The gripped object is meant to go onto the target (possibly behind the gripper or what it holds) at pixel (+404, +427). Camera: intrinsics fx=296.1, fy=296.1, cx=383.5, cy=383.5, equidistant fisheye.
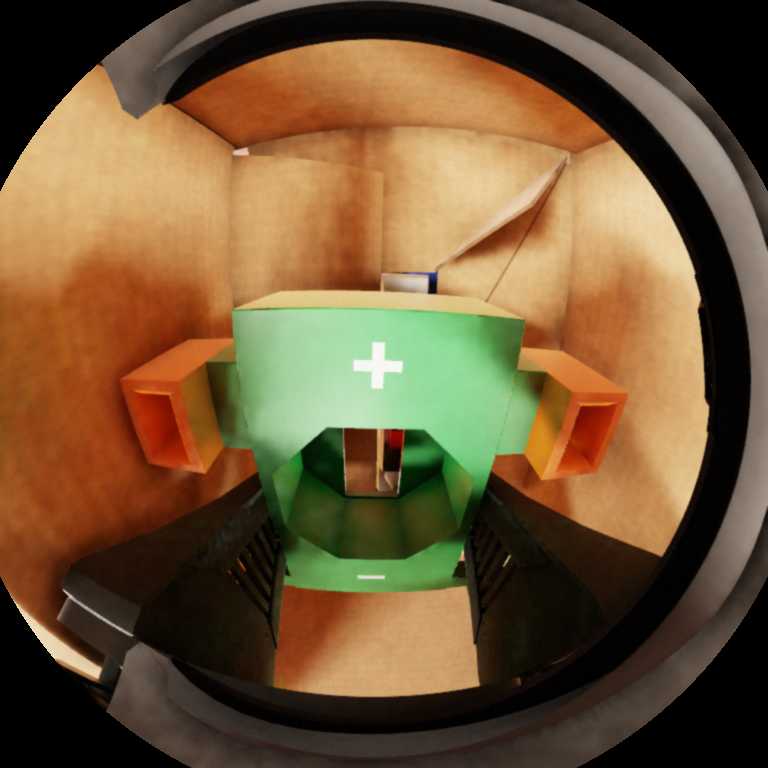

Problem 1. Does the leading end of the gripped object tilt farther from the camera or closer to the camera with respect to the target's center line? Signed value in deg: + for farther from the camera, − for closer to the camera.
-0.9
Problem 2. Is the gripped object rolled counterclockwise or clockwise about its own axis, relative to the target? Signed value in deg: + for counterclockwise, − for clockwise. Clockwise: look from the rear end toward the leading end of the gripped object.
-0.6
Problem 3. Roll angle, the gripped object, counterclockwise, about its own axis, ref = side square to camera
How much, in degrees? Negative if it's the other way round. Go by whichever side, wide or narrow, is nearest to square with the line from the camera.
-1.2
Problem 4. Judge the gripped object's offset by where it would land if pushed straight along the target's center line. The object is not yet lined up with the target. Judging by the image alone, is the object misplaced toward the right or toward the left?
Toward the left
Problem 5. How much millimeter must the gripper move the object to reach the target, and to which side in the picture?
11.0 mm to the right
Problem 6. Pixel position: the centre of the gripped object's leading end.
(373, 440)
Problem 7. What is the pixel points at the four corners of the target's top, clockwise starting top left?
(384, 370), (431, 371), (420, 472), (380, 472)
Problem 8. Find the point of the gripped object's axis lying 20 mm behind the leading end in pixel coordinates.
(373, 478)
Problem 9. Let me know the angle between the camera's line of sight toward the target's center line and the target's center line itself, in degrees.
31.5
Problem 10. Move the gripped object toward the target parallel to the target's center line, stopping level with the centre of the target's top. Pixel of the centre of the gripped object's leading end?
(373, 435)
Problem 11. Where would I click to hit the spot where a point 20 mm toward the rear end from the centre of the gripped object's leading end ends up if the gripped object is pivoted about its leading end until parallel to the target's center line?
(372, 478)
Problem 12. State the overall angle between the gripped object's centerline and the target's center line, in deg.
1.0
